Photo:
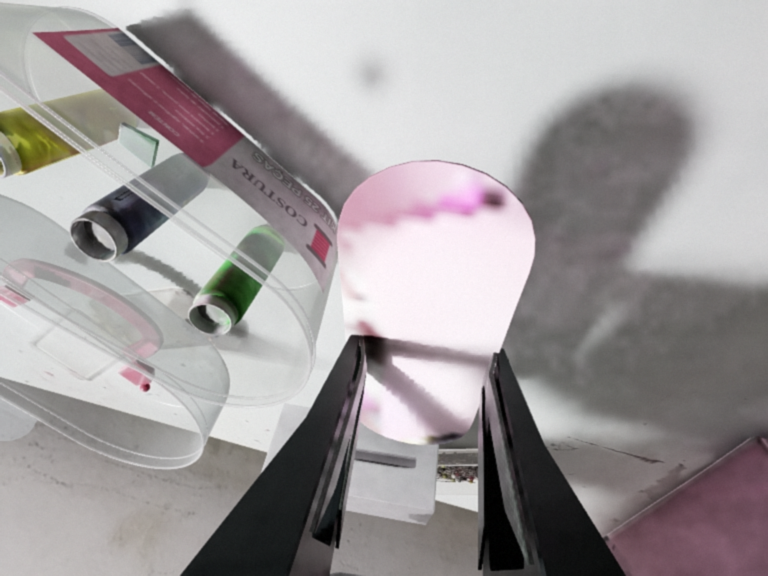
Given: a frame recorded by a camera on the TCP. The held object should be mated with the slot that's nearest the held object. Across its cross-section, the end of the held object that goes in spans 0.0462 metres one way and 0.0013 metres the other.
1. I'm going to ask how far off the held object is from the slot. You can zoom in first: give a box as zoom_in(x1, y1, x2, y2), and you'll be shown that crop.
zoom_in(230, 130, 670, 570)
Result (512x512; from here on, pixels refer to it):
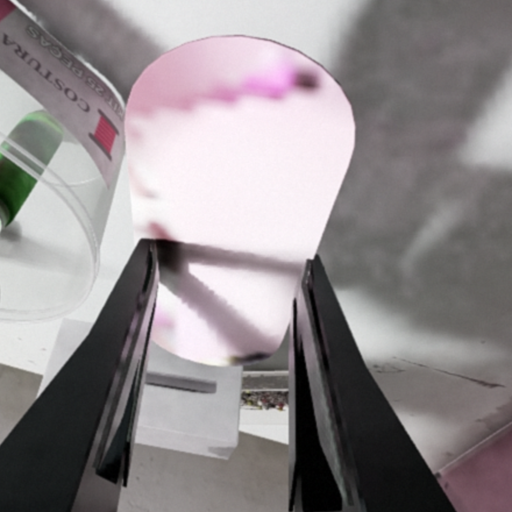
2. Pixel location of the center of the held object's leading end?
(205, 362)
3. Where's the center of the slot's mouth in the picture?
(156, 378)
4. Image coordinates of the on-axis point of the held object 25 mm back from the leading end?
(209, 330)
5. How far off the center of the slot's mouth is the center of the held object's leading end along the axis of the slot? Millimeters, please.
27 mm
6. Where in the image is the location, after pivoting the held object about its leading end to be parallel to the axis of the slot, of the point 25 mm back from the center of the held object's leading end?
(210, 338)
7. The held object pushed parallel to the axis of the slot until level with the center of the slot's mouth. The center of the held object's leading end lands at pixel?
(201, 383)
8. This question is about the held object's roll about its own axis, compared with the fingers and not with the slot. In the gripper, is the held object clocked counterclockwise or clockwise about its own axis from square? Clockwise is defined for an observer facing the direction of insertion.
clockwise
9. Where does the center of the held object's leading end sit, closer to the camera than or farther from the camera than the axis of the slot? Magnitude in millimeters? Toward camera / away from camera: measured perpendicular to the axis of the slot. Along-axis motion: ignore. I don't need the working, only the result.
0 mm
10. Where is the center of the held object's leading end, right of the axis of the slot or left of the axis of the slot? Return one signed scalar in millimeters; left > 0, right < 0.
-19
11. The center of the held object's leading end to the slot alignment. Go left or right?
left
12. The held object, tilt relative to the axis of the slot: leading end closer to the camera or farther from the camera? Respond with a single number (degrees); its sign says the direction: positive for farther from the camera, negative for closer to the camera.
-7
